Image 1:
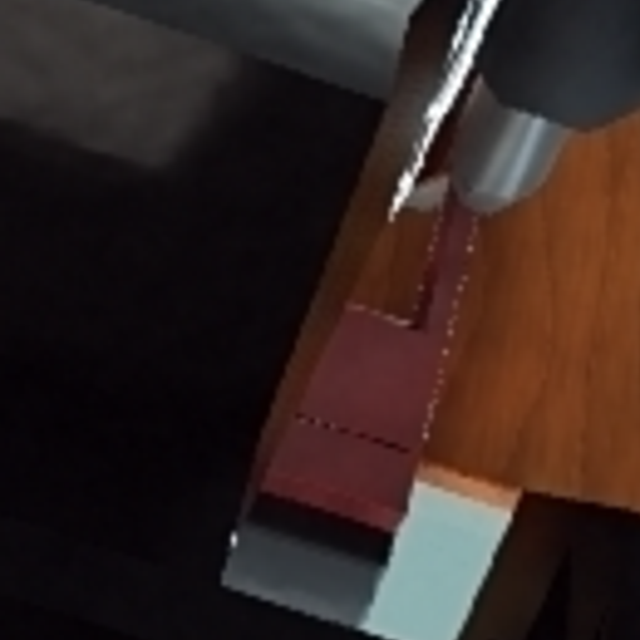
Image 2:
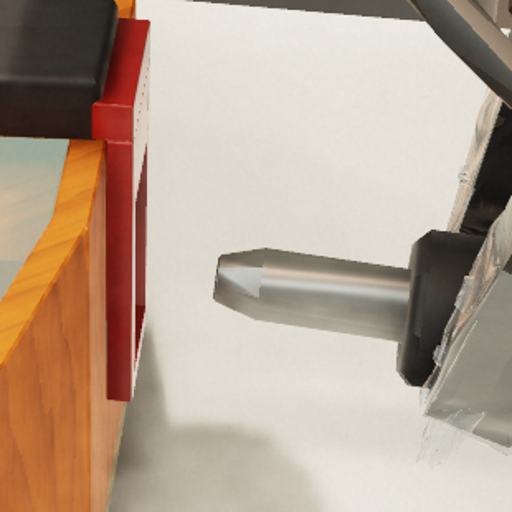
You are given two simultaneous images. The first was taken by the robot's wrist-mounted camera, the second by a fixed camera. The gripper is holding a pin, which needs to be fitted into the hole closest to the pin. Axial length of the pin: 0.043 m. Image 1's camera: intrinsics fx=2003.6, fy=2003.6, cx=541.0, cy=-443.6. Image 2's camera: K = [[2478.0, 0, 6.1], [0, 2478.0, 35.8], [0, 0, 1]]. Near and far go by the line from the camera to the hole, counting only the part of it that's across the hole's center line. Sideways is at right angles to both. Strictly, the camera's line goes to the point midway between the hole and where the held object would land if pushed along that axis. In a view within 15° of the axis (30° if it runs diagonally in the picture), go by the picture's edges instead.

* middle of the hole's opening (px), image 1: (396, 178)
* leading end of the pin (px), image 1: (482, 186)
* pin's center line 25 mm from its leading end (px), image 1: (571, 11)
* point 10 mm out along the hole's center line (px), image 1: (421, 120)
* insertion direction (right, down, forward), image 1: [-0.26, 0.70, 0.66]
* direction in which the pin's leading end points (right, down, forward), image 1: [-0.29, 0.73, 0.62]
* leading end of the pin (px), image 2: (215, 277)
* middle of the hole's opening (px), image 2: (139, 256)
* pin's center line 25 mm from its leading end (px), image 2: (442, 311)
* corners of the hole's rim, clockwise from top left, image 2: (145, 144), (143, 305), (133, 365), (136, 202)
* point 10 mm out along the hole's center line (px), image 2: (227, 263)
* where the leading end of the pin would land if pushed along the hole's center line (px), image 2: (133, 270)
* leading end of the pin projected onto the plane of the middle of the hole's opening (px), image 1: (457, 237)
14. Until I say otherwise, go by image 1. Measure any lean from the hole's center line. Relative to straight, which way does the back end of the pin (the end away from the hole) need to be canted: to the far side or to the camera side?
Camera side
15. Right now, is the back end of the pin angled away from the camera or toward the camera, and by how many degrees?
Away from the camera, 3.7 degrees
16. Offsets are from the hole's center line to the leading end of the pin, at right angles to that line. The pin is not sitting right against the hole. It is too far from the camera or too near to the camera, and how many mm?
Too near to the camera, by 2.5 mm.
